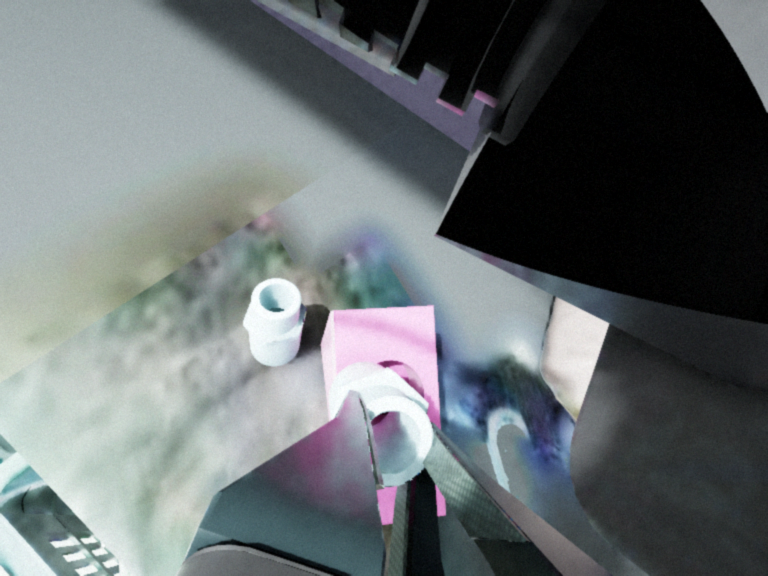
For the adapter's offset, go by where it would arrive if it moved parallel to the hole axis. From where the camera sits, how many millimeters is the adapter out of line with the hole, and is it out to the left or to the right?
12.0 mm, to the left
